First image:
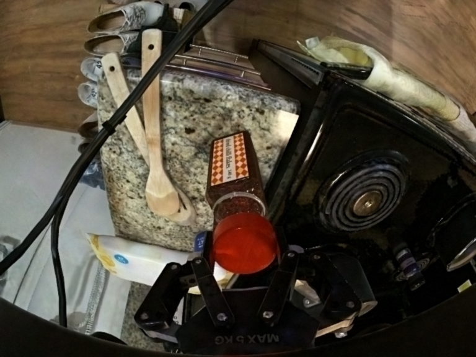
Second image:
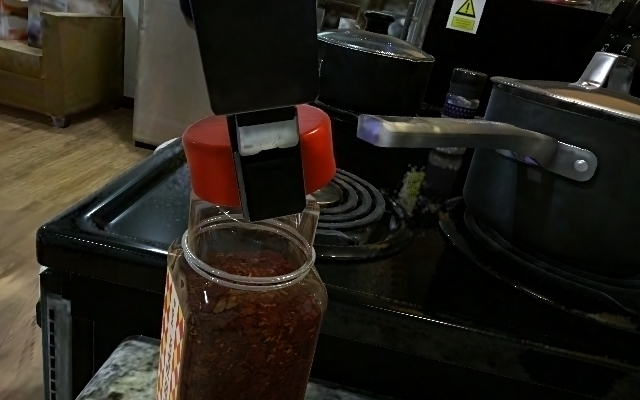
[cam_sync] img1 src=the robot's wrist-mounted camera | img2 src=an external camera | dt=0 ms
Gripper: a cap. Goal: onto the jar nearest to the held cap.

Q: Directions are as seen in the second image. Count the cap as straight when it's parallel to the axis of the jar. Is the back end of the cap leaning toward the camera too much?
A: Yes
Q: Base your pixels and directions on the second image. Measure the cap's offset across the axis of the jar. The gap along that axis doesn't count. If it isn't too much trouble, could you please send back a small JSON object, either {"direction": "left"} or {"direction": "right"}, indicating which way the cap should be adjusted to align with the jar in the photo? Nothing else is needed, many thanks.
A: {"direction": "left"}
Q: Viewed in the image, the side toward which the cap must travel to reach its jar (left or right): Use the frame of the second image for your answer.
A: Left
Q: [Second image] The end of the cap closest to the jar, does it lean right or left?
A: It leans right.
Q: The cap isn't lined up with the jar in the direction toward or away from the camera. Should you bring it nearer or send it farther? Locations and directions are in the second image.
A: Nearer
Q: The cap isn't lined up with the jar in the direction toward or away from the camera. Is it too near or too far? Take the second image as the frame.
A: Too far
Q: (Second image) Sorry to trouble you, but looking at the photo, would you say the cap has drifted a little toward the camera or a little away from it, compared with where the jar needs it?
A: away
